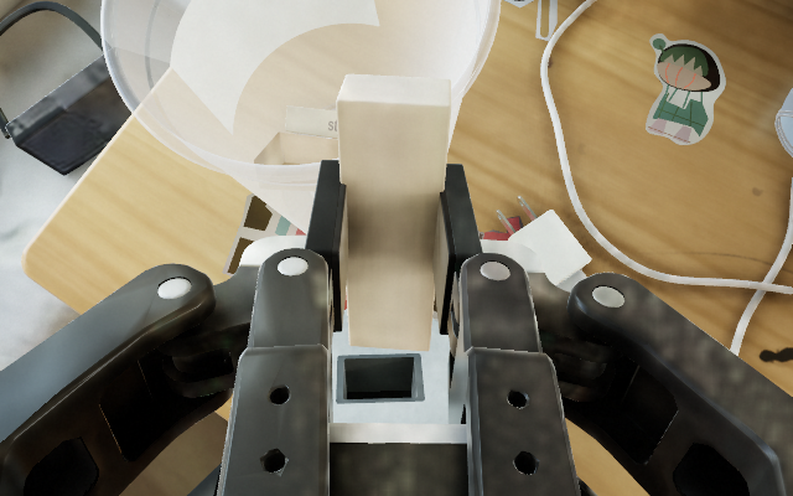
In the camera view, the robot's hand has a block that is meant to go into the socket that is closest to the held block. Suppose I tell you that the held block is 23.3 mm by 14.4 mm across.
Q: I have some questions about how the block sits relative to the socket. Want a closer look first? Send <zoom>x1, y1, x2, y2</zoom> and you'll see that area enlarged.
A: <zoom>170, 46, 620, 496</zoom>
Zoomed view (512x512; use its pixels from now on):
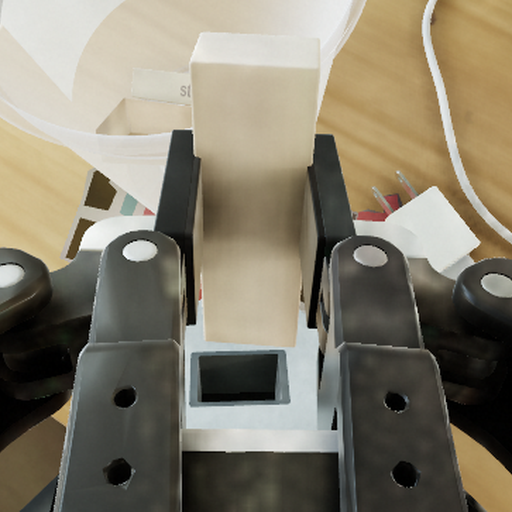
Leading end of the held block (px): (252, 324)
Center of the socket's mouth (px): (239, 377)
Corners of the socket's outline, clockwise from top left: (198, 355), (278, 353), (282, 399), (197, 402)
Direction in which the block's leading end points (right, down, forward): [-0.02, 0.77, 0.63]
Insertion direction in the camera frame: [-0.03, 0.69, 0.72]
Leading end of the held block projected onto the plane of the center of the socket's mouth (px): (250, 375)
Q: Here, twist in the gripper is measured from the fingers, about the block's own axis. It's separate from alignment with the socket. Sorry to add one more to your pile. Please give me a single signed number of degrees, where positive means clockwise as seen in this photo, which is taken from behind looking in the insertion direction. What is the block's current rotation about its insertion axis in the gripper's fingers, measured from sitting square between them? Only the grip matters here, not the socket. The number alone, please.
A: 5
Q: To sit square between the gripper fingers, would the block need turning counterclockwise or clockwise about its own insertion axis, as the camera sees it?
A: Counterclockwise
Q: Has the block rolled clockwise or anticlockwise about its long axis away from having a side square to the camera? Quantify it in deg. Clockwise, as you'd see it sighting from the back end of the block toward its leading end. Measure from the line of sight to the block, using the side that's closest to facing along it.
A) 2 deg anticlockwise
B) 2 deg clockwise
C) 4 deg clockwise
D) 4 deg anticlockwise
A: C
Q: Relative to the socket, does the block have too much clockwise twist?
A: Yes.
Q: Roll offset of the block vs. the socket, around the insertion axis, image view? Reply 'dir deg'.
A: cw 7
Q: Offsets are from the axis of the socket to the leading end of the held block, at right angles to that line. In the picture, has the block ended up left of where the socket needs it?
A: No
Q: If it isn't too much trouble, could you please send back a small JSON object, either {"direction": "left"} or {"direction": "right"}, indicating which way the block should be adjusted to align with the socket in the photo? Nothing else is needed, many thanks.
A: {"direction": "left"}
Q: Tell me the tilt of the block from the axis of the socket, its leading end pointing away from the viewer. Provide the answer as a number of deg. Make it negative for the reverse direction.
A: -7
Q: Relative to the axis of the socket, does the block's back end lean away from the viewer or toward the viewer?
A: Away
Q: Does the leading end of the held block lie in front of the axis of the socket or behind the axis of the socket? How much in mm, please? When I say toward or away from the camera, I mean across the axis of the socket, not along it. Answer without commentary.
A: 0.6 mm behind
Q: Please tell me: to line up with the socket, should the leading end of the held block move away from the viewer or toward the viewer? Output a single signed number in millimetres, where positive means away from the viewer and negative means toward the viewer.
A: -0.6
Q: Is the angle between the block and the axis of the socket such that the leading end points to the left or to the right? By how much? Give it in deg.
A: 0 deg
